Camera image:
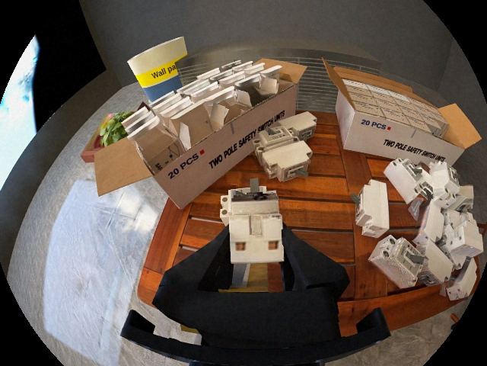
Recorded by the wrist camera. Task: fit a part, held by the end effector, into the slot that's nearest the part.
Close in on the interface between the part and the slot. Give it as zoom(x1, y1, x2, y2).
zoom(150, 90, 410, 350)
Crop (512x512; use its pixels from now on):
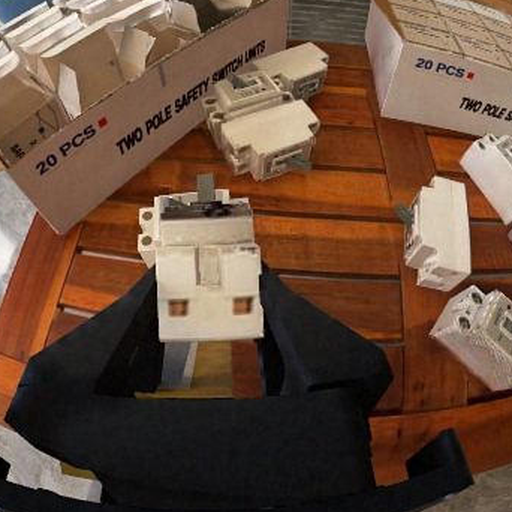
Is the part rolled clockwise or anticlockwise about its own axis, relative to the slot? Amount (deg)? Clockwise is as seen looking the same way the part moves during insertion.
1° anticlockwise
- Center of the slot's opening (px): [153, 351]
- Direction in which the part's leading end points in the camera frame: [0.06, 0.99, -0.11]
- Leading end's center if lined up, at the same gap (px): [151, 310]
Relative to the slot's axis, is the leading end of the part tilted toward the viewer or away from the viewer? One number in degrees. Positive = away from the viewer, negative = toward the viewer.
5
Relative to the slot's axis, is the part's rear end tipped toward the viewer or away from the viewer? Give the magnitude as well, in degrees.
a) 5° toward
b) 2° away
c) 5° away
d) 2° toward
a
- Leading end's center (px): [213, 312]
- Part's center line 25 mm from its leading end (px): [210, 258]
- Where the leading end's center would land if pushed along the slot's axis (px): [214, 355]
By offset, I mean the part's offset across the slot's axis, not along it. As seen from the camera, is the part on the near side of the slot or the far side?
near
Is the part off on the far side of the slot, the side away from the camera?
No
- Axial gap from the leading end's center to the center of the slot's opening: 21 mm
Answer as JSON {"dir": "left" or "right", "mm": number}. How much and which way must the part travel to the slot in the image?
{"dir": "left", "mm": 29}
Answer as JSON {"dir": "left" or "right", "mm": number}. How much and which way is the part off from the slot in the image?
{"dir": "right", "mm": 29}
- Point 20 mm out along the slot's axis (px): [151, 312]
